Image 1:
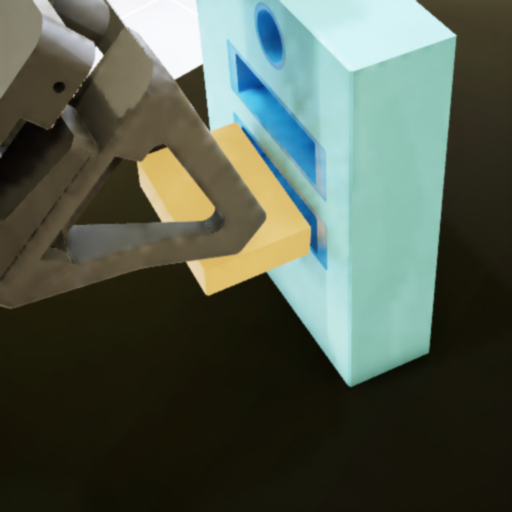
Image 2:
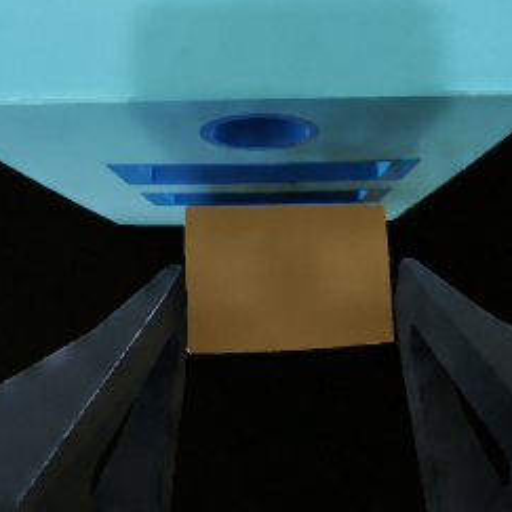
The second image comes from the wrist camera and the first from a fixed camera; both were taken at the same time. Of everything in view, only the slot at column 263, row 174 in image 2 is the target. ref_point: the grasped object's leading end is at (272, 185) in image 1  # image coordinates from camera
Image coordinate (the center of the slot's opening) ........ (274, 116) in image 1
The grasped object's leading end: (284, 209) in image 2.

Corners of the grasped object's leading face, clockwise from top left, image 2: (184, 205), (385, 202), (369, 210), (186, 213)
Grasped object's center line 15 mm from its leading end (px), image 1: (228, 203)
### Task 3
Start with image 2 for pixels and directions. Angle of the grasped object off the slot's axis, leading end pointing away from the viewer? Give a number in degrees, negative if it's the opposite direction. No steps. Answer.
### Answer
-1
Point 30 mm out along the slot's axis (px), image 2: (266, 320)
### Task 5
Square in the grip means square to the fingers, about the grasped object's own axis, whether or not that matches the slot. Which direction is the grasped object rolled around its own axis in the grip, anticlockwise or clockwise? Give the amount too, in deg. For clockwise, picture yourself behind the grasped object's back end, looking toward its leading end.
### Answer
Clockwise, 9°
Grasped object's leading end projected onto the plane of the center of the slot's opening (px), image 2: (283, 194)
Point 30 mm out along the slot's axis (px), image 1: (180, 149)
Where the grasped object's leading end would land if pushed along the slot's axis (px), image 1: (284, 181)
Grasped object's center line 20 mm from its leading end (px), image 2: (287, 290)
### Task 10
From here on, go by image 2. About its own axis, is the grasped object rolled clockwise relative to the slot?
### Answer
Yes
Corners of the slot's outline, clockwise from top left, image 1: (235, 52), (315, 143), (316, 186), (238, 93)
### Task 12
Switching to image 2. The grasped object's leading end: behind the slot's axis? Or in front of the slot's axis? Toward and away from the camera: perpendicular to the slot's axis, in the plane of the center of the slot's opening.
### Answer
Behind
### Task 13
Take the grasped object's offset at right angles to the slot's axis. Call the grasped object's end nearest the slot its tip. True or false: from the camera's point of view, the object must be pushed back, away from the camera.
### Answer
False
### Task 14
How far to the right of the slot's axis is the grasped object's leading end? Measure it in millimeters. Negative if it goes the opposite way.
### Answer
4.4
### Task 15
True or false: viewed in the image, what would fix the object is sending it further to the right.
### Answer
False
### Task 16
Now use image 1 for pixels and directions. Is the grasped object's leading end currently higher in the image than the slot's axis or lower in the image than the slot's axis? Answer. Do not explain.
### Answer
Lower
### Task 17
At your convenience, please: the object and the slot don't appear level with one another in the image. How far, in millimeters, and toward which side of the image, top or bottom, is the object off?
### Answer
Toward the bottom, 19.1 mm
